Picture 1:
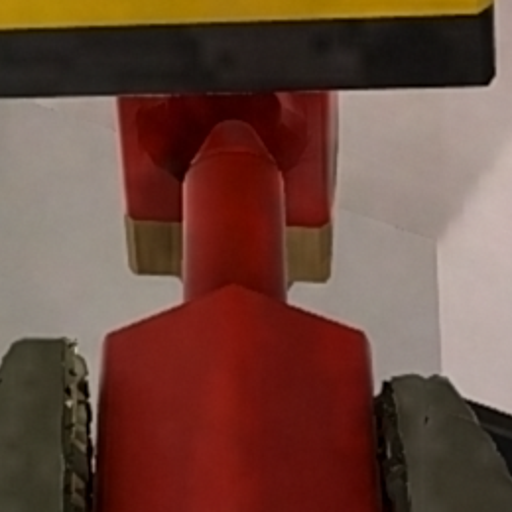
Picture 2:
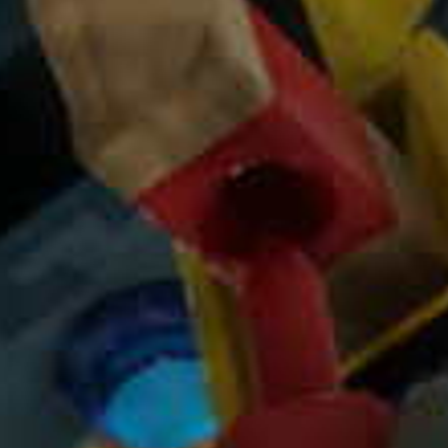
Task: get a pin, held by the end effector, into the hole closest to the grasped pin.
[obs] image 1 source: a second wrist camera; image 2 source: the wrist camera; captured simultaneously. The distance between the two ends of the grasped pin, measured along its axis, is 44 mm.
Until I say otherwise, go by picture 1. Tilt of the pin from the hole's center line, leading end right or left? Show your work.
Leading end at [232, 132]
30 mm back along its center line: [236, 474]
If it were straight, that would be at [196, 468]
The difference has a component of 41.4 px right
At about 16.26 px/mm, that's 41.4 / 16.26 = 2.5 mm
Its tail end leans asin(2.5 / 30) = 5° that way, so its leading end points left
Answer: left

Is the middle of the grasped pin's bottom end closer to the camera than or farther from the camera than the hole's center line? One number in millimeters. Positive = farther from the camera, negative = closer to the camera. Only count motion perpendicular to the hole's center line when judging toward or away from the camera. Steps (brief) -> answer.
Picture 1: leading end at [232, 132], hole at [221, 129]
Picture 2: leading end at [274, 247], hole at [267, 212]
Let g be the gap along the axis, d the offset away from picture 1's camera, and s the offset to the right in picture 1
s ≈ 0.8 mm
In picture 1 it looks 0.1 mm out along the axis: 0.69 g + 0.72 d = 0.1
In picture 2 it looks 3.1 mm out along the axis: 0.72 g - 0.66 d + 0.21 s = 3.1
Solving: g = 2.2 mm, d = -2.0 mm
Answer: -2.0
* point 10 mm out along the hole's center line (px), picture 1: [210, 227]
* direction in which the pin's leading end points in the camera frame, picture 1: [0.05, -0.68, 0.73]
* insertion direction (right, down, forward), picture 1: [0.13, -0.66, 0.74]
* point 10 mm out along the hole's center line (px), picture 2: [291, 296]
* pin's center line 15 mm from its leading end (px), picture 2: [297, 385]
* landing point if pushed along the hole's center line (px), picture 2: [269, 229]
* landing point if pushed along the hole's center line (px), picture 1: [235, 111]

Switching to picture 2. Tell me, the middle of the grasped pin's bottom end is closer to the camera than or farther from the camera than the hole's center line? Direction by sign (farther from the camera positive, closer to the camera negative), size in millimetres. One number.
+2.1

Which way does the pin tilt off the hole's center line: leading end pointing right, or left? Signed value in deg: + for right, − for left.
+5
